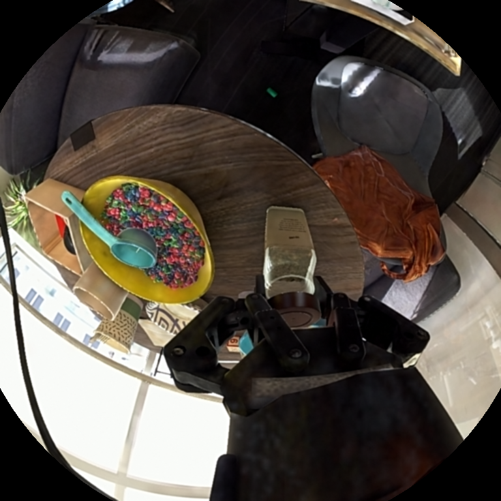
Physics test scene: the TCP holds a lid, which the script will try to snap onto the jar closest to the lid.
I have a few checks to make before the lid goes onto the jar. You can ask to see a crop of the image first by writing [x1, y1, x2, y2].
[230, 250, 330, 350]
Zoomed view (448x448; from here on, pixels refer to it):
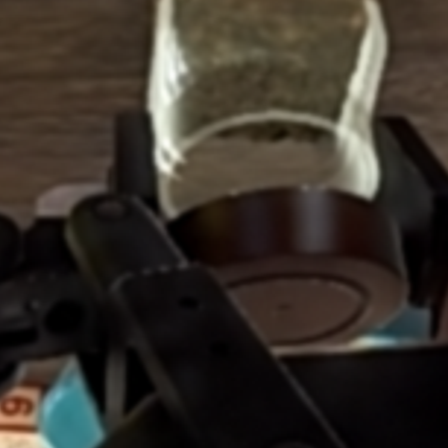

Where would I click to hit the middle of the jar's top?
[268, 187]

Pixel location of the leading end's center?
[273, 251]

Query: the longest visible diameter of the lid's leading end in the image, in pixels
251

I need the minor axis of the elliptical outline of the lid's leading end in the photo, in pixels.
114

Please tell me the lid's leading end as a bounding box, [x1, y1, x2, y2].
[148, 185, 397, 303]

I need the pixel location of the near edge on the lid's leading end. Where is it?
[270, 185]

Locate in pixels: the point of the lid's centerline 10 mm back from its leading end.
[277, 301]

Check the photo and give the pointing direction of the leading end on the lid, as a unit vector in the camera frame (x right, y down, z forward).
[0.04, -0.71, 0.70]

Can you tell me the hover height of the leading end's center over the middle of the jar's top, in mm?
6.5

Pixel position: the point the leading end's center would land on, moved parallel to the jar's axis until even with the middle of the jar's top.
[272, 221]

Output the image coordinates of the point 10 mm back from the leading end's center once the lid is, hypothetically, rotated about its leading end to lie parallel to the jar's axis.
[276, 299]

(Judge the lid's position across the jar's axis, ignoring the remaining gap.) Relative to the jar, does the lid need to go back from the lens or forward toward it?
Forward toward the lens, 10.1 mm.

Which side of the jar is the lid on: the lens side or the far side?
the far side

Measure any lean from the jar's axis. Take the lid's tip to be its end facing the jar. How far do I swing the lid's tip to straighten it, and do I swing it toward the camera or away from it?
6°, away from the camera

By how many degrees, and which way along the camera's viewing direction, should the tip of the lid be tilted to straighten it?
6° away from the camera

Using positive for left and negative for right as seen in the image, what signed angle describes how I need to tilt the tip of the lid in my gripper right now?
-2°

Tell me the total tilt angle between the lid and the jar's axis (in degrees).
7
